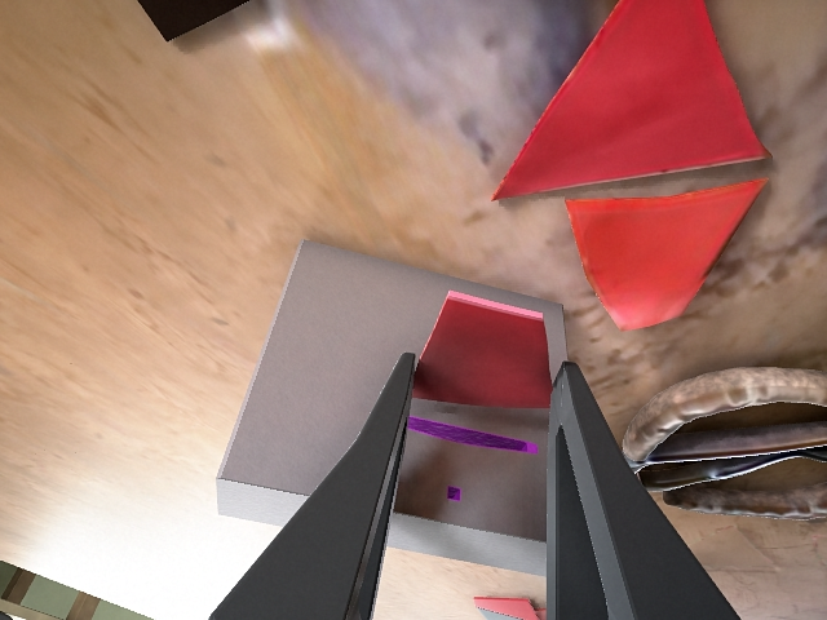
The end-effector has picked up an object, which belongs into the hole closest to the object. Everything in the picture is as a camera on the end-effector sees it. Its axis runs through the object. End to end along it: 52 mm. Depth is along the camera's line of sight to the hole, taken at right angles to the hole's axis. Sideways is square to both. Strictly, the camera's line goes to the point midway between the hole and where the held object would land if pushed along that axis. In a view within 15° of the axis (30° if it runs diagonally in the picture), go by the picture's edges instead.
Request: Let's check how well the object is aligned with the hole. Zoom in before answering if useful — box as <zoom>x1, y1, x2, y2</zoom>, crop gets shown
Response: <zoom>220, 50, 630, 460</zoom>
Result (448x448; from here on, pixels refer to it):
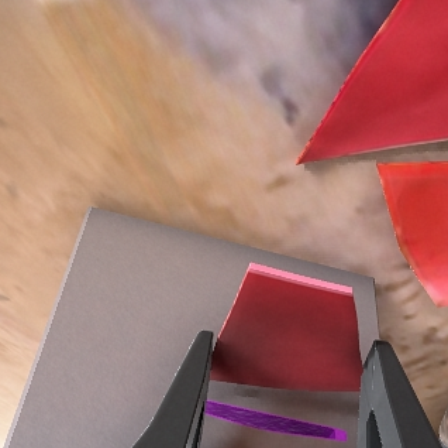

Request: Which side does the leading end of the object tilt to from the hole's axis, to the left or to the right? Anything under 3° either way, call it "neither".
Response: Right

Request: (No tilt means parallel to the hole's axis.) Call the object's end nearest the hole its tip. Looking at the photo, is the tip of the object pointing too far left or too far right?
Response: It's pointing too far right.

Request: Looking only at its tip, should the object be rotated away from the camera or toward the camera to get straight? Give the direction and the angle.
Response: Toward the camera, 15°

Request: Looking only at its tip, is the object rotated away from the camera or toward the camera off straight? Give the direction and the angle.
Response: Away from the camera, 15°

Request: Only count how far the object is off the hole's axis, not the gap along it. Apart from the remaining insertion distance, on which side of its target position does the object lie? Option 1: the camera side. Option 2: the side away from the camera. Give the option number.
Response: 2

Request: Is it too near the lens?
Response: No

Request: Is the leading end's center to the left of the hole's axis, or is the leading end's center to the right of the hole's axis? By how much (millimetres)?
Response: 0 mm
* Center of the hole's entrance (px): [259, 420]
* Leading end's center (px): [282, 385]
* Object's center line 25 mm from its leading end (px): [287, 339]
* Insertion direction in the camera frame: [-0.24, 0.63, 0.74]
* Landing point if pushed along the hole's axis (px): [267, 408]
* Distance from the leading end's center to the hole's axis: 5 mm
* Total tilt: 18°
